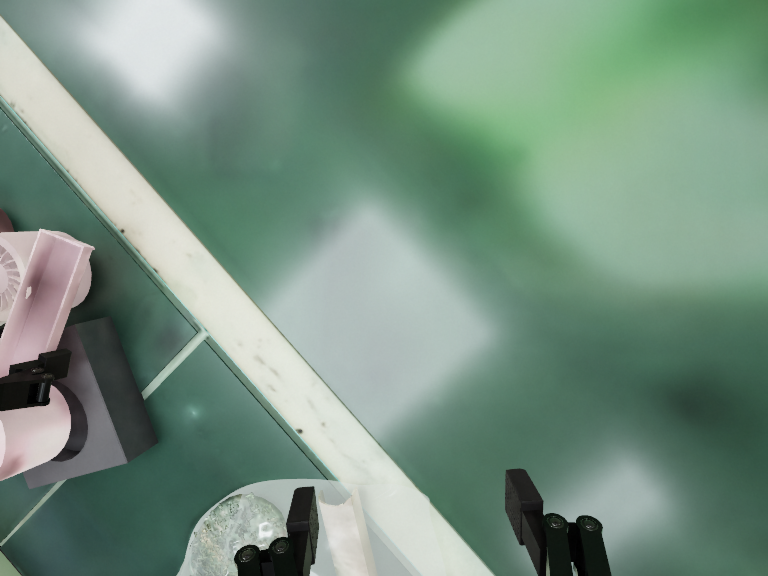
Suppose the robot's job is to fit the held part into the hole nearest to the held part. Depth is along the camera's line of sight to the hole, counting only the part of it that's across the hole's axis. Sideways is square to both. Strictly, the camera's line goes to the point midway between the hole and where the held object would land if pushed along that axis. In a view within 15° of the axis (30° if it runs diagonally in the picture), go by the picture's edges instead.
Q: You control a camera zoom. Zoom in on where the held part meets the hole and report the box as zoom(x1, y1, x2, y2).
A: zoom(0, 360, 160, 520)
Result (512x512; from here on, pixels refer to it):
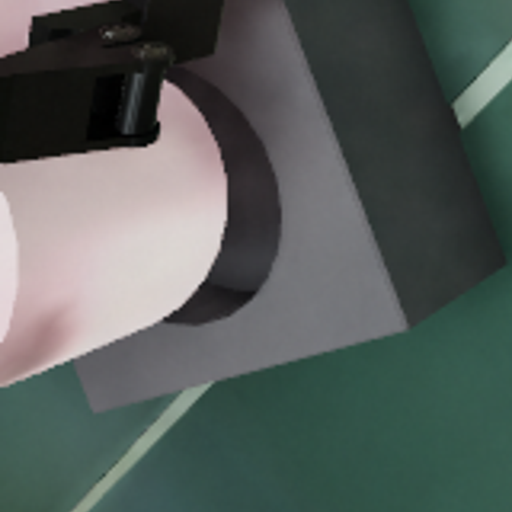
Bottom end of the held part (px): (106, 197)
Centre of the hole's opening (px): (163, 193)
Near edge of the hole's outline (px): (265, 149)
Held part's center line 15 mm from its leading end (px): (42, 216)
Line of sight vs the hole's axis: 52.2°
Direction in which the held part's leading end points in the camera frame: [0.13, 0.03, 0.99]
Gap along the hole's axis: 8 mm
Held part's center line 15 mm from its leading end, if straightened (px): (38, 226)
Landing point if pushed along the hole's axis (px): (141, 181)

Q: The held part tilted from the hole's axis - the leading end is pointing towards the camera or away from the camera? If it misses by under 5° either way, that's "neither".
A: Away

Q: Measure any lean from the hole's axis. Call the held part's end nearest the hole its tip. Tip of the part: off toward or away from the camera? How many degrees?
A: Away, 7.3°

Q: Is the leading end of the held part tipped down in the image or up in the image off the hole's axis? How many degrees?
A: 6.5° down

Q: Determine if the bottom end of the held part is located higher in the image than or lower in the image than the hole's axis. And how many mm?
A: 5 mm higher

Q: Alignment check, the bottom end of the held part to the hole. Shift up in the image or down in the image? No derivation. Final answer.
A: Down

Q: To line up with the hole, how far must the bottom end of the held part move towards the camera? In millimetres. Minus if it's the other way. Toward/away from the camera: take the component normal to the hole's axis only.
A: 4

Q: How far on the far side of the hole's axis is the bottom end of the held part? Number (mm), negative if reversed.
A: 4
